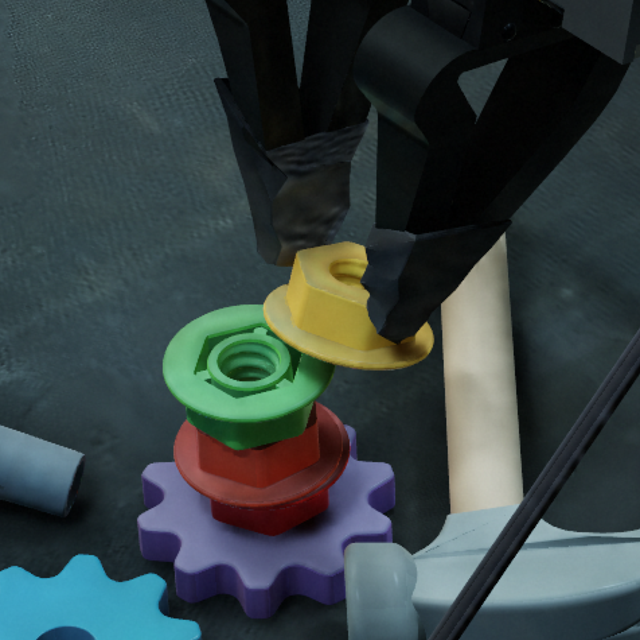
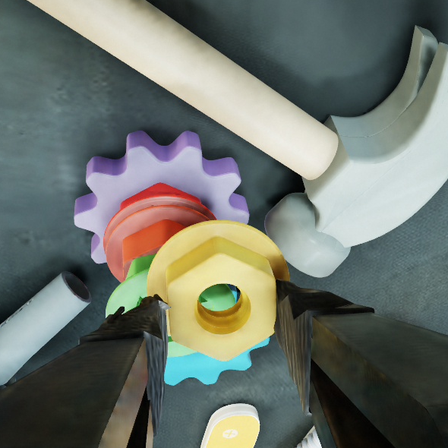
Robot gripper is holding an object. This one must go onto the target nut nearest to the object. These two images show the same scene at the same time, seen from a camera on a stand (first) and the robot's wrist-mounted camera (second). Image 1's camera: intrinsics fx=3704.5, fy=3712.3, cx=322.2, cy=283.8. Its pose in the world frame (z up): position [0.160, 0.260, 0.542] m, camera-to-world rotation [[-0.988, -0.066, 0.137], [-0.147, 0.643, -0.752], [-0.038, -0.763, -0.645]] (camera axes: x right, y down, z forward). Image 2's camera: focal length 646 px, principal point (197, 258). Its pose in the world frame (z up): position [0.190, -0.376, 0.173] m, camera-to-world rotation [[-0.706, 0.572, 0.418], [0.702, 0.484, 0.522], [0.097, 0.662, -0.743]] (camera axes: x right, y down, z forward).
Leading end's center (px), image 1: (347, 328)
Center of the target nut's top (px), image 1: (248, 359)
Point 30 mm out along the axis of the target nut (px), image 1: (241, 242)
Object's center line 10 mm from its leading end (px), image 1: (358, 284)
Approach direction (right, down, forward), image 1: [0.04, 0.76, 0.65]
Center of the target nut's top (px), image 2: (171, 316)
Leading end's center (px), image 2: (218, 286)
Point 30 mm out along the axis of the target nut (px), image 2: (180, 411)
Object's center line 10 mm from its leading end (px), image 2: (221, 304)
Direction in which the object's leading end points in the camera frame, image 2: [-0.05, -0.38, 0.92]
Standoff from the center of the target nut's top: 6.6 mm
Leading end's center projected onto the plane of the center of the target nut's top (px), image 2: (214, 267)
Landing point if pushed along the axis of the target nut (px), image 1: (348, 353)
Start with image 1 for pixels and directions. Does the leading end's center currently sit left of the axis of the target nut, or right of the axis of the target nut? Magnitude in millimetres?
Right, 19.9 mm
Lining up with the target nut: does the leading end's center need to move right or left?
Left
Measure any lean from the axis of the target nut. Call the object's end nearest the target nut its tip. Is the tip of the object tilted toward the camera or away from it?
toward
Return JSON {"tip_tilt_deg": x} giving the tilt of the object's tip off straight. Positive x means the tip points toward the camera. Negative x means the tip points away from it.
{"tip_tilt_deg": 13.0}
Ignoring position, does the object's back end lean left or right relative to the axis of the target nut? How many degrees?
Right, 14.4°
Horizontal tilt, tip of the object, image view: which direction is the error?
Left
